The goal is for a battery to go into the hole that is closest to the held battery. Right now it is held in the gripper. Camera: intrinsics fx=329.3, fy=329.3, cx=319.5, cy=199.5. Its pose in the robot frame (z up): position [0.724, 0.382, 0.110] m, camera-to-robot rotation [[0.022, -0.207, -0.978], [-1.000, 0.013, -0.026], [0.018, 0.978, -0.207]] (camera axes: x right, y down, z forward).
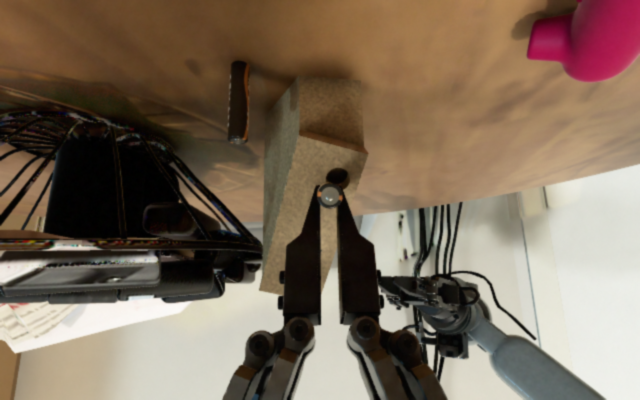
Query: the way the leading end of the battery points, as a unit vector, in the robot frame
[-0.96, -0.01, -0.27]
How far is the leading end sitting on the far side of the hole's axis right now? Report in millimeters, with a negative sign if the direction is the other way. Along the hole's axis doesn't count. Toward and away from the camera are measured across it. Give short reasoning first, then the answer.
Leading end at [326, 191], hole at [337, 179]
Gap along the axis ≈ 2.9 mm
Pushed straight in, it lands at [326, 190]
Its miss has a component of 8.0 px further from the camera
Scale that way ≈ 1.75 px/mm
Offset = 8.0 / 1.75 = 4.6 mm
Answer: 4.6
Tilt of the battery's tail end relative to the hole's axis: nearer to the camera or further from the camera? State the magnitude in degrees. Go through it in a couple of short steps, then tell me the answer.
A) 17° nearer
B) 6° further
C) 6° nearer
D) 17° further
If it were straight, the battery would be seen about 20° from end-on
It's seen about 3° from end-on
Its tail end leans 20 - 3 = 17° nearer to the camera, so its leading end points further from the camera
Answer: A
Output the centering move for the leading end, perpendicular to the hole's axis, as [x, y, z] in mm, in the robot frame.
[3.2, -6.1, -4.9]
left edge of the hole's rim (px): [325, 182]
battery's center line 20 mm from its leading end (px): [328, 193]
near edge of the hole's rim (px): [335, 168]
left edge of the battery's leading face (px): [317, 193]
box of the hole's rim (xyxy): [325, 167, 349, 191]
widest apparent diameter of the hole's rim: 25 px
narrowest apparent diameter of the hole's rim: 23 px
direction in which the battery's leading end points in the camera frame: [-0.01, -0.06, 1.00]
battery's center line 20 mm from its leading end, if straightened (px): [328, 206]
